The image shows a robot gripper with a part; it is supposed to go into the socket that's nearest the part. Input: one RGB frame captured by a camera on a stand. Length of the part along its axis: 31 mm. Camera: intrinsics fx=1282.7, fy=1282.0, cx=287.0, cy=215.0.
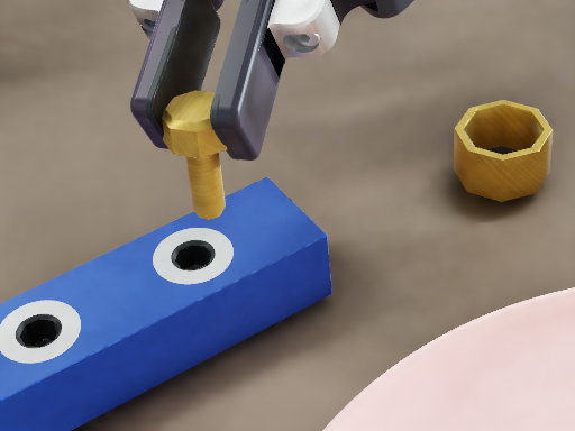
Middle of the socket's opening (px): (193, 255)
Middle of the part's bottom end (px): (210, 212)
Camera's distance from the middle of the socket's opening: 33.3 cm
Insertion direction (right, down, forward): [0.08, 0.74, 0.67]
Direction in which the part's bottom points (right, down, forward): [0.07, 0.80, 0.60]
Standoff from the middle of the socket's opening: 19.4 mm
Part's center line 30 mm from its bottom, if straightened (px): (193, 115)
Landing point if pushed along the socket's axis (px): (219, 268)
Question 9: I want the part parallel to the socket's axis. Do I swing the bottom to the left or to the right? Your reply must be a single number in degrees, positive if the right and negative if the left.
+2
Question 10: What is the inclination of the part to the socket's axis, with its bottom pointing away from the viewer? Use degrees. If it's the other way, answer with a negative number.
-5
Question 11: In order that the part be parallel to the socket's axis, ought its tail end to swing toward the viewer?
Yes
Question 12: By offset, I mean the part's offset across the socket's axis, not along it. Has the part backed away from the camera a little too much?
No
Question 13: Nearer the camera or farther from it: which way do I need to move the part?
Farther from it.
